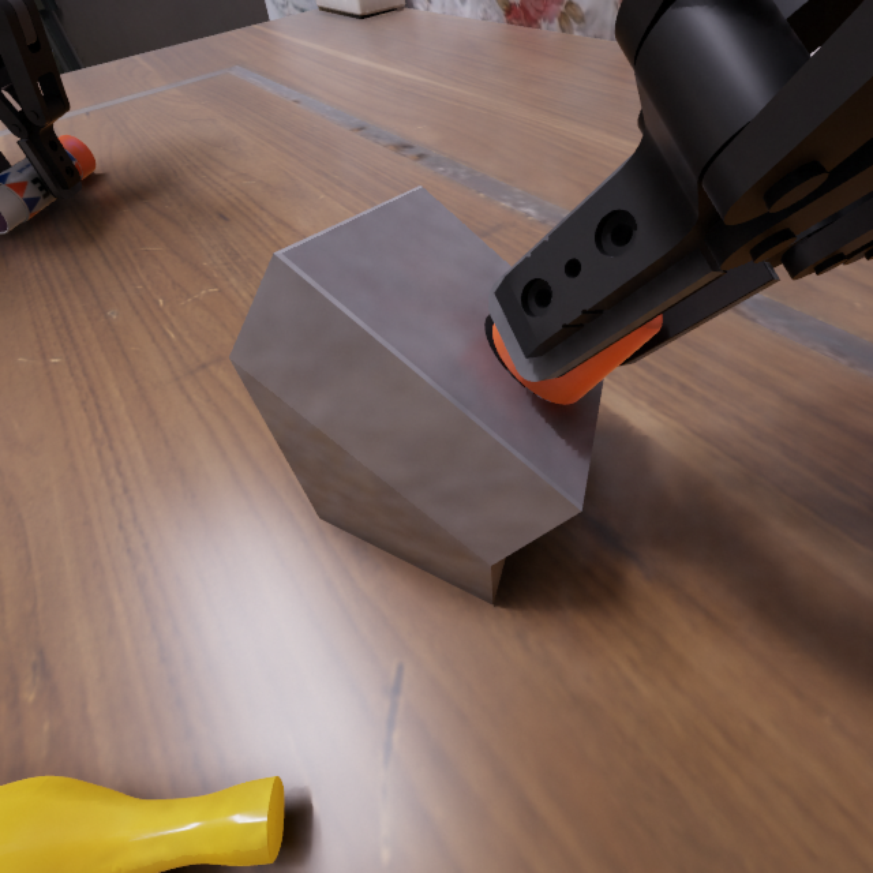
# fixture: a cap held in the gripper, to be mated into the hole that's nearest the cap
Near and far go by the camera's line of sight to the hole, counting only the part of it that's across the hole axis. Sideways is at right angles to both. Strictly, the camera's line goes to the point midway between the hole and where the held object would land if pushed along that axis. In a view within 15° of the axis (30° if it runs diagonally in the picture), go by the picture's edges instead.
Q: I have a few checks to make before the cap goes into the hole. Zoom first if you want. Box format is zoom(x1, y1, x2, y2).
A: zoom(450, 270, 640, 460)
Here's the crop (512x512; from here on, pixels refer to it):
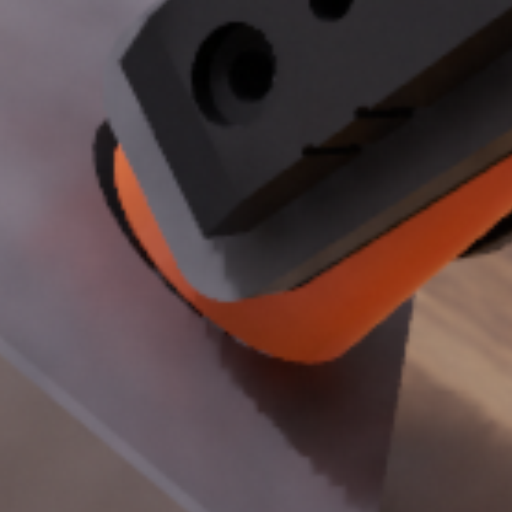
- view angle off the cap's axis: 62°
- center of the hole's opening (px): (220, 230)

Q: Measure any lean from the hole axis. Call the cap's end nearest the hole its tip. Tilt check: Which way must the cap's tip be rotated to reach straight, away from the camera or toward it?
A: The tip must be rotated 3° toward the camera.

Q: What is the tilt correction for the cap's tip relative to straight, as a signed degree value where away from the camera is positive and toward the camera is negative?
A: -3°
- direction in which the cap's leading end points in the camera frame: [-0.51, 0.53, 0.68]
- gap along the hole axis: 1 mm
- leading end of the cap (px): (239, 236)
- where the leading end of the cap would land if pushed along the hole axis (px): (229, 246)
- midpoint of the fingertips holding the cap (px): (357, 133)
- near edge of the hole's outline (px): (163, 283)
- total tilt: 3°
